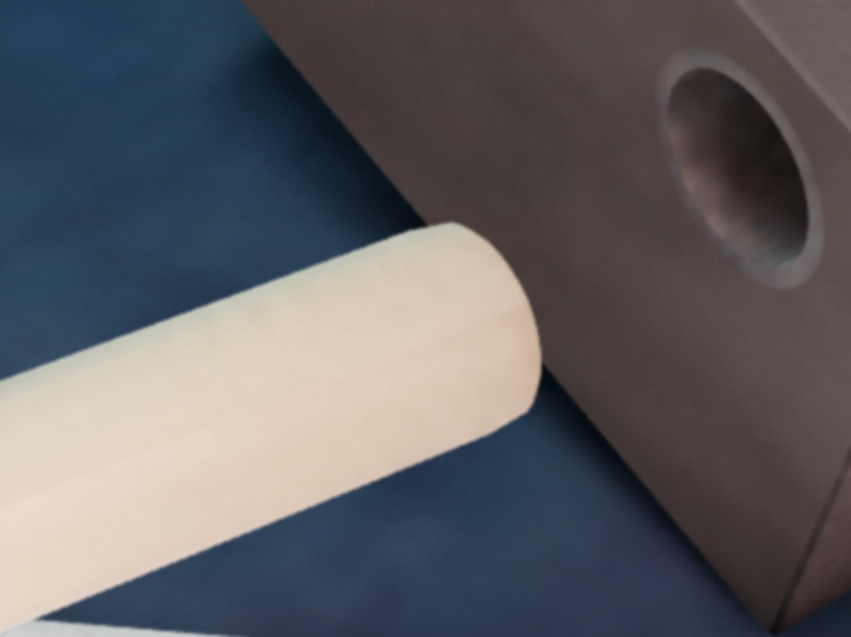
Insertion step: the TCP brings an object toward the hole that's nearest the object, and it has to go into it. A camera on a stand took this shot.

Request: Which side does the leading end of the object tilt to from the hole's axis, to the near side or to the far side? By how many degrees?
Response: near side, 0.9 degrees
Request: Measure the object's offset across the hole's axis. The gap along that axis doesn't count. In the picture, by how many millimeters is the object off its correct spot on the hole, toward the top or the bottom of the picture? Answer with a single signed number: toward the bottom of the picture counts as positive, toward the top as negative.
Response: +1.4 mm
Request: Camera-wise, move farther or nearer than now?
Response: Nearer
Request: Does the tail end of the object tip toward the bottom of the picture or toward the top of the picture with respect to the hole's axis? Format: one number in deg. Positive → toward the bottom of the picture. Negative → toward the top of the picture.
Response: -5.9
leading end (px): (502, 312)
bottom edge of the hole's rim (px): (788, 265)
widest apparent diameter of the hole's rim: 219 px
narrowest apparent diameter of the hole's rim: 110 px
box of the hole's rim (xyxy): [667, 67, 808, 268]
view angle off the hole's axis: 59.6 degrees
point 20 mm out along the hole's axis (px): (539, 272)
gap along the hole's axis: 23.8 mm
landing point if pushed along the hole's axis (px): (738, 188)
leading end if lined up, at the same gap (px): (500, 292)
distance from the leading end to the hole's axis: 1.9 mm
